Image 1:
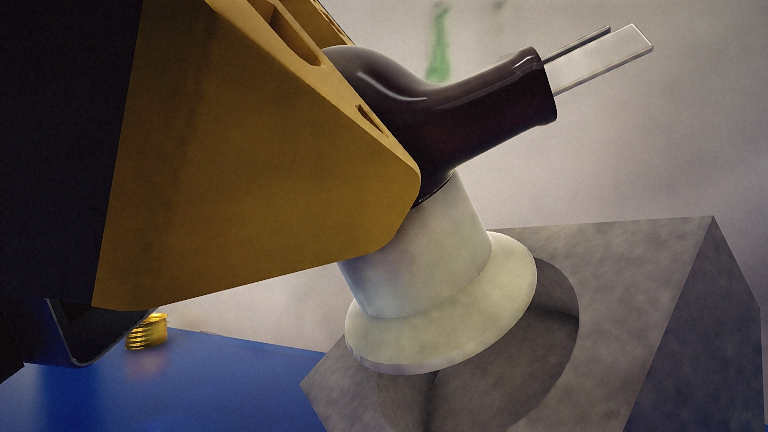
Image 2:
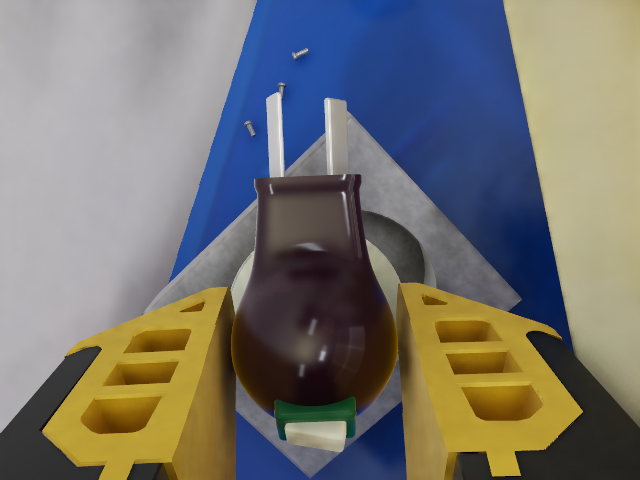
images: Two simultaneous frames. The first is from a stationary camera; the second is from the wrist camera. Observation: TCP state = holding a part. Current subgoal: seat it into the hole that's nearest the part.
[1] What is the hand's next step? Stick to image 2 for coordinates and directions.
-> Swing the part's back end 12° away from the camera, pivoting on its leading end. Move the part 9.4 mm right and 2.6 mm toward the camera. Then slide it straight in.
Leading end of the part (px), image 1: (434, 293)
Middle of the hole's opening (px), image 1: (463, 331)
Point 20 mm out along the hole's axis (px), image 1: (410, 268)
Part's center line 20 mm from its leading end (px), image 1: (400, 226)
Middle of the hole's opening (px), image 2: (349, 294)
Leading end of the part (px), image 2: (316, 313)
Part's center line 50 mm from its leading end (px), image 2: (313, 353)
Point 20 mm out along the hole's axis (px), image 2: (353, 320)
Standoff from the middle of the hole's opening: 6.4 mm
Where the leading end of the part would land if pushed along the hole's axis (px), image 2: (317, 305)
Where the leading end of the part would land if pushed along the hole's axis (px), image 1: (449, 311)
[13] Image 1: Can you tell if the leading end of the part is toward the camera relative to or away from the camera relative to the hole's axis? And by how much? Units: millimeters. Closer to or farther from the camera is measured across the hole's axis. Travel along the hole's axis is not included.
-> Away, 9.8 mm
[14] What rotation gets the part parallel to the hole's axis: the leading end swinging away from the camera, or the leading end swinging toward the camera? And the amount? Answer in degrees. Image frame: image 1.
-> Toward, 4°
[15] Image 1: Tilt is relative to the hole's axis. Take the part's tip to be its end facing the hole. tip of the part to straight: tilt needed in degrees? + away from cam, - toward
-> -4°
